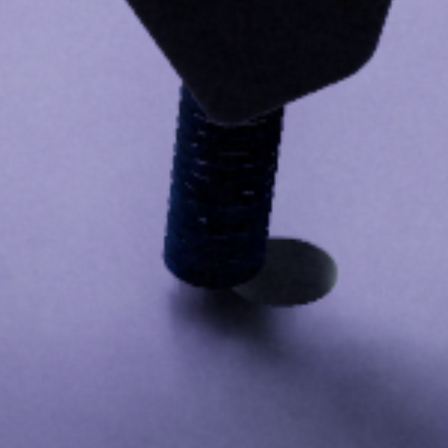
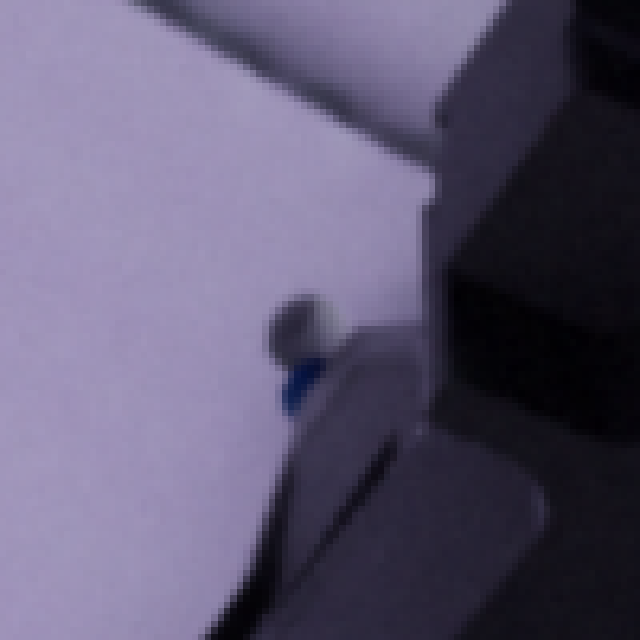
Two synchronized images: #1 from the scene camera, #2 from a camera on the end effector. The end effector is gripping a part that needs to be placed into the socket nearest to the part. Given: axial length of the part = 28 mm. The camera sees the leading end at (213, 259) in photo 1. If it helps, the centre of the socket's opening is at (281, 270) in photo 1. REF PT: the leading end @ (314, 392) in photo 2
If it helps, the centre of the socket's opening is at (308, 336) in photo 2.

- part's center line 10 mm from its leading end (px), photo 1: (226, 155)
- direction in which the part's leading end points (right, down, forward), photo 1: [-0.10, 0.84, 0.53]
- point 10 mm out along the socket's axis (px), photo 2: (332, 359)
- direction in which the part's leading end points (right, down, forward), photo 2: [-0.30, -0.07, 0.95]
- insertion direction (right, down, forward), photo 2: [-0.25, -0.14, 0.96]
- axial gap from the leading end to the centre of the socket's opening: 2.5 mm
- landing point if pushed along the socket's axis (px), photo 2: (308, 386)
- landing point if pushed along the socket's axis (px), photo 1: (213, 285)

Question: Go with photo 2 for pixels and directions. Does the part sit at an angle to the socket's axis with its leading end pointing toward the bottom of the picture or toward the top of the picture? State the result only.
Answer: down

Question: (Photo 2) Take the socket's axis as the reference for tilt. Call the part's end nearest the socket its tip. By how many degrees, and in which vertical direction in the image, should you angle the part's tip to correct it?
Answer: 3.9° up

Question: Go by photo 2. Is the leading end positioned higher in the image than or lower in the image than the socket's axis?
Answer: lower

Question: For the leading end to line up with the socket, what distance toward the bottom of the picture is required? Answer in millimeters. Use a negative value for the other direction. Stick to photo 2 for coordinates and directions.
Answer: -5.8

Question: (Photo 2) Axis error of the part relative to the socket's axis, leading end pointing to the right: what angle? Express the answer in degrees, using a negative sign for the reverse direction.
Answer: -3.0

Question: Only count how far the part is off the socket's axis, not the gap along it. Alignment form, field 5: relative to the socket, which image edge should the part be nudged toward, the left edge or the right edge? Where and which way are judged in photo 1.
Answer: Right edge

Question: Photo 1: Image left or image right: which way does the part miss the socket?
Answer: Image left
